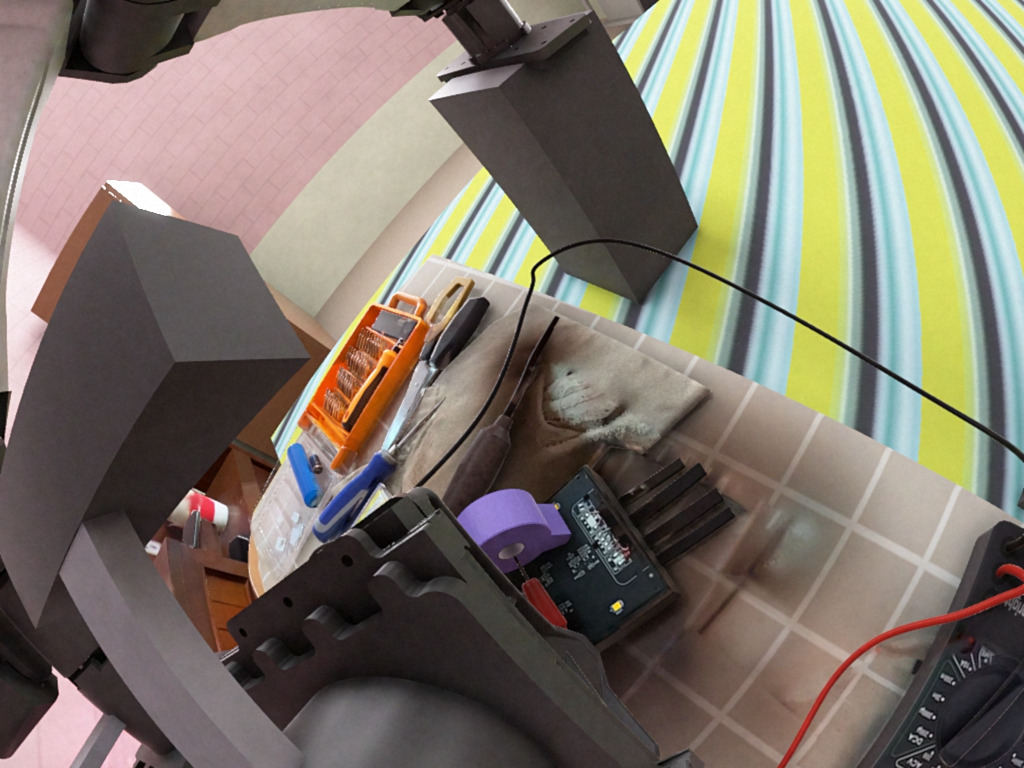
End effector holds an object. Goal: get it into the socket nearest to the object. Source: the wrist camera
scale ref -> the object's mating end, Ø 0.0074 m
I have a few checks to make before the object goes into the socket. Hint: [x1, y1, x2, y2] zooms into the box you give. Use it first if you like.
[460, 510, 570, 620]
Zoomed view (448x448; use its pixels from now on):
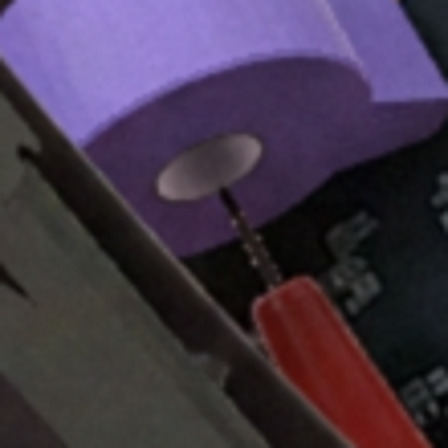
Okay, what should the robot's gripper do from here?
Tilt the object's back end 3° left and 16° closer to the camera, pivoting on its leading end. Move the object 1.9 mm closer to the camera. Then guide it straight in.
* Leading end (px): (218, 182)
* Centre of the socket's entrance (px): (209, 168)
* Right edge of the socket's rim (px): (259, 144)
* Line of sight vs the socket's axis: 63°
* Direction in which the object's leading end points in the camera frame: [-0.47, -0.74, 0.48]
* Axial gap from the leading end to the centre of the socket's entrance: 1.0 mm
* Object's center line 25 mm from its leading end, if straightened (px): (320, 385)
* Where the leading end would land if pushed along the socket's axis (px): (214, 174)
